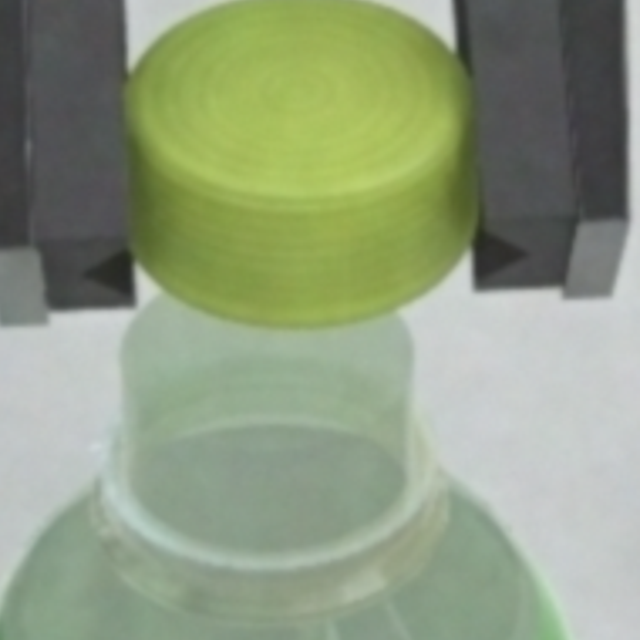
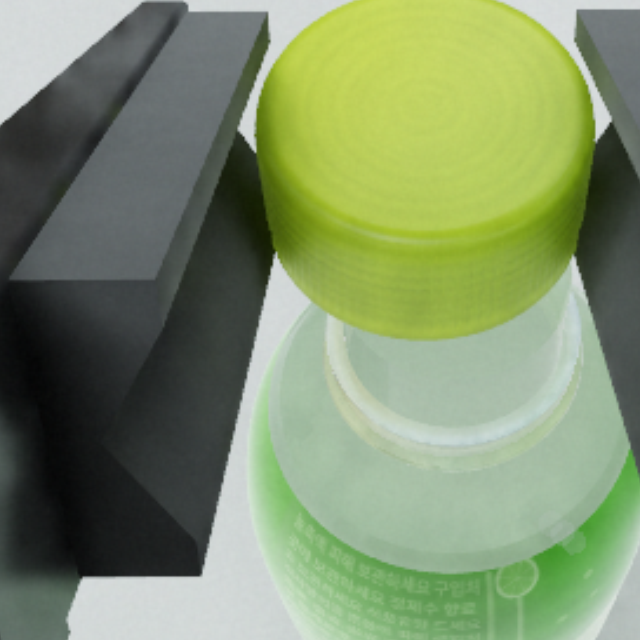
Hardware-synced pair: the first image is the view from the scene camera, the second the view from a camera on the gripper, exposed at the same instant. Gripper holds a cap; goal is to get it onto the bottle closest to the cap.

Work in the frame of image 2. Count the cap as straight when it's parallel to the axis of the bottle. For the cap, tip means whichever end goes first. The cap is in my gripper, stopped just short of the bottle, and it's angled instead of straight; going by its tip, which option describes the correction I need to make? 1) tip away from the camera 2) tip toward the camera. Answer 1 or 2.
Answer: 1

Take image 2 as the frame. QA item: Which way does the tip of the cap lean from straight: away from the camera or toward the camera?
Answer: The tip leans 3.3° toward the camera.

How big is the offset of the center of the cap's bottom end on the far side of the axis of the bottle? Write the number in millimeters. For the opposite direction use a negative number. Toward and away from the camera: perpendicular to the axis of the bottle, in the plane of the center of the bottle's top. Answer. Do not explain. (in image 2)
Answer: -2

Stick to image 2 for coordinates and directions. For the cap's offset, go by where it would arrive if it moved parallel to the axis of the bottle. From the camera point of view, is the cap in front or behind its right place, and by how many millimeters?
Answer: In front, 2 mm
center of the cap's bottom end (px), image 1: [299, 209]
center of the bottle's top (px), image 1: [266, 353]
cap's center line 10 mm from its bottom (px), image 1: [297, 118]
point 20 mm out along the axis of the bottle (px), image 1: [263, 167]
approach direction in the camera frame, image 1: [0.00, 0.84, 0.54]
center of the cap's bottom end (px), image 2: [425, 206]
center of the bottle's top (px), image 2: [454, 274]
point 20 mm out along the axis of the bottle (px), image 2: [457, 151]
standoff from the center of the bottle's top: 14 mm
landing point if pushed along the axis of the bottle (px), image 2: [426, 288]
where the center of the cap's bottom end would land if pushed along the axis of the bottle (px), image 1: [301, 340]
